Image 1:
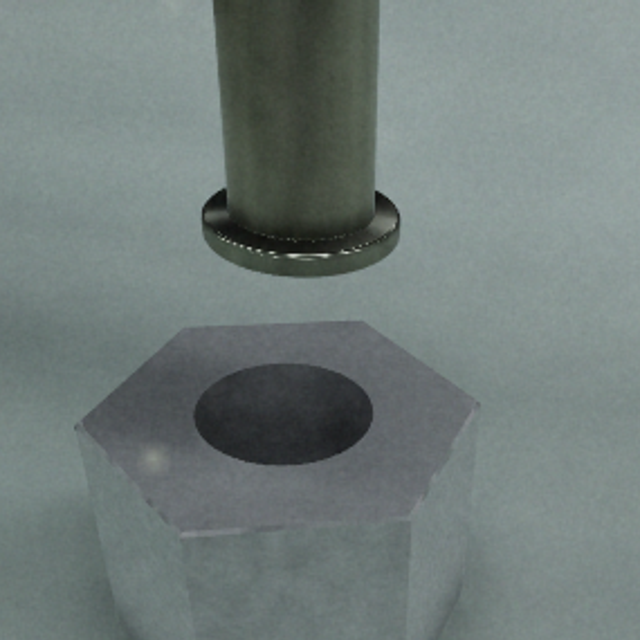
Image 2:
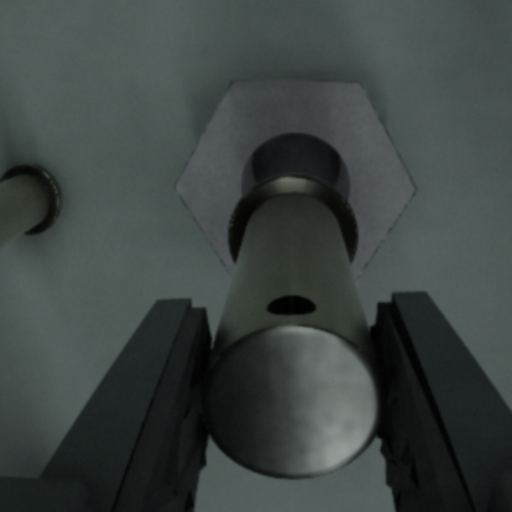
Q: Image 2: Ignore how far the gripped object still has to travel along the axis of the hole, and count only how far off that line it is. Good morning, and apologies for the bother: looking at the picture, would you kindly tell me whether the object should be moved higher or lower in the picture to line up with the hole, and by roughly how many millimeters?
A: Higher, by 4.3 mm

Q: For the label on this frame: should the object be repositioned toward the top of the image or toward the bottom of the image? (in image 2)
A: Top

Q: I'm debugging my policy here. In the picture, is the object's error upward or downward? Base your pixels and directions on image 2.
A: Downward
